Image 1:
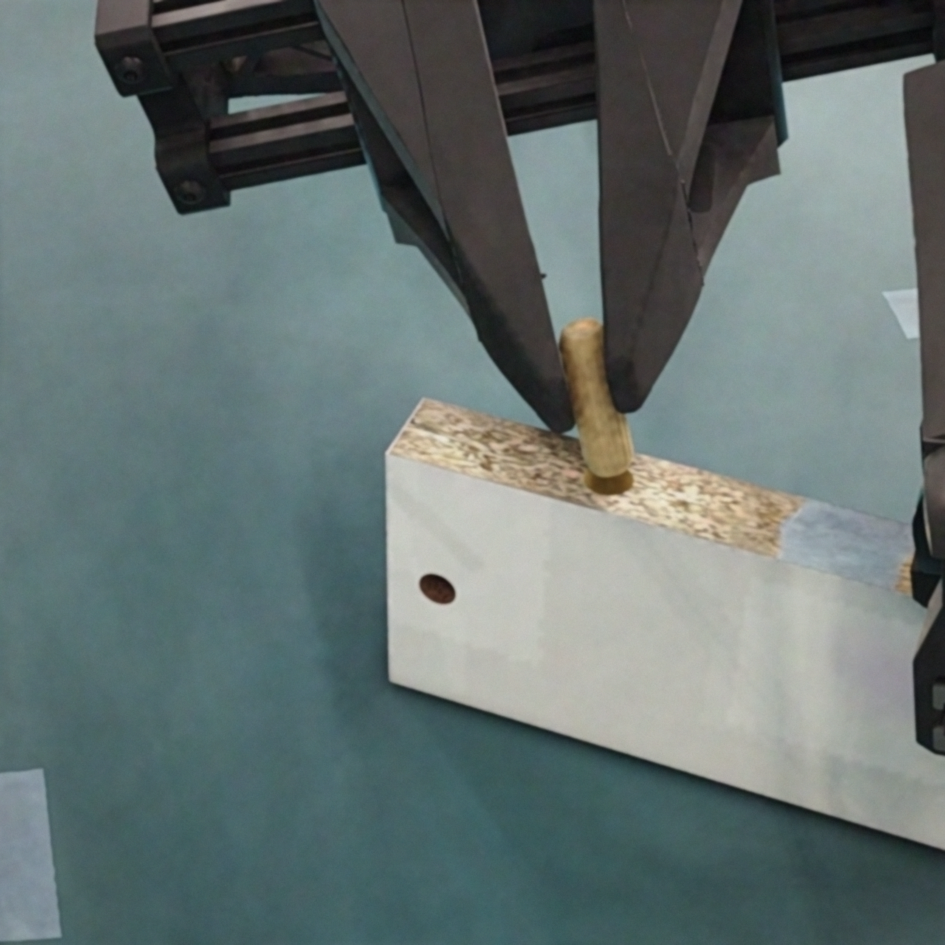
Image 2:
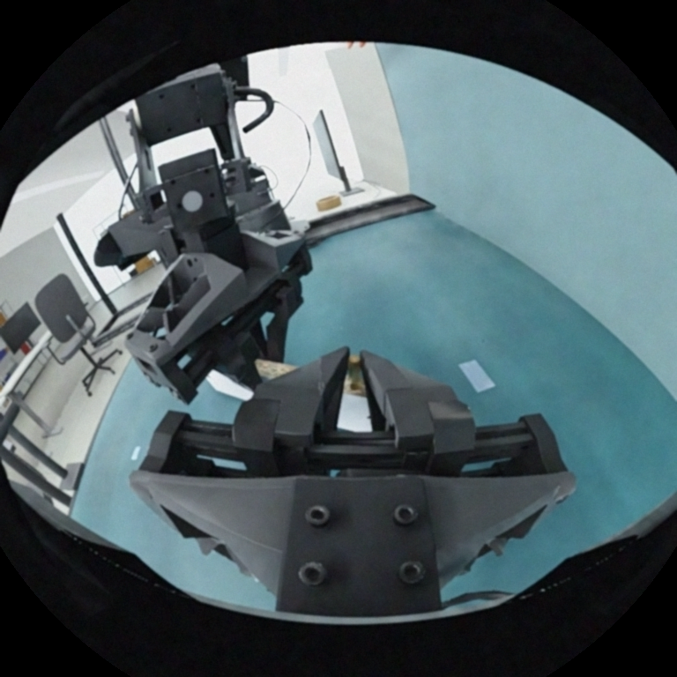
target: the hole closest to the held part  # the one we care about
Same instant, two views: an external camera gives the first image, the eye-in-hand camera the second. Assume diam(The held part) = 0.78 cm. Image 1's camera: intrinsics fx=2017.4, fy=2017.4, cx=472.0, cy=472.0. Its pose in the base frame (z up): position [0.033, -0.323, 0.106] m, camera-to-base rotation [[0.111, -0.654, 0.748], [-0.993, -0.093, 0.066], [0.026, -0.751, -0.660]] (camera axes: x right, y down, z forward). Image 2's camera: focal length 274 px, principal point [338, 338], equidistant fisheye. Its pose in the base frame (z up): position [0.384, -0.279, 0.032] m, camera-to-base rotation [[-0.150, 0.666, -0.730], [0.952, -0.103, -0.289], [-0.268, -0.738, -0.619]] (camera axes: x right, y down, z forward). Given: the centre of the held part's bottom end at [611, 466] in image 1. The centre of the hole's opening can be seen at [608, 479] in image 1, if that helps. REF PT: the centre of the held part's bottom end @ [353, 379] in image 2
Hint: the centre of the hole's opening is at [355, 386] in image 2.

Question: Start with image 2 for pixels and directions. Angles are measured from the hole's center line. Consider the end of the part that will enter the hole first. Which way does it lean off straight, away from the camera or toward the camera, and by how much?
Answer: Away from the camera, 14°
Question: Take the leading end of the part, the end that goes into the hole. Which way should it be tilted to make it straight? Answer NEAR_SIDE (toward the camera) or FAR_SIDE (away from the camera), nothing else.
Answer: NEAR_SIDE
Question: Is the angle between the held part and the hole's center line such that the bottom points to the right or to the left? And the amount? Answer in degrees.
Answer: 11 degrees left
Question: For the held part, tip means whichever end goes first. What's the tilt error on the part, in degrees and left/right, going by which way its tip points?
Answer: 11° left
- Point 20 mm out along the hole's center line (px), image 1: [618, 380]
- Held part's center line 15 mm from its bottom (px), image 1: [593, 384]
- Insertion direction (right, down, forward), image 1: [-0.03, 0.75, 0.66]
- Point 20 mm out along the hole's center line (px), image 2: [348, 365]
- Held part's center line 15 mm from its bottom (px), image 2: [354, 367]
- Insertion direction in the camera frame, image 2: [0.27, 0.74, 0.62]
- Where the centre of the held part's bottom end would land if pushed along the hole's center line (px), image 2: [355, 383]
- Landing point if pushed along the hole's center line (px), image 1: [609, 487]
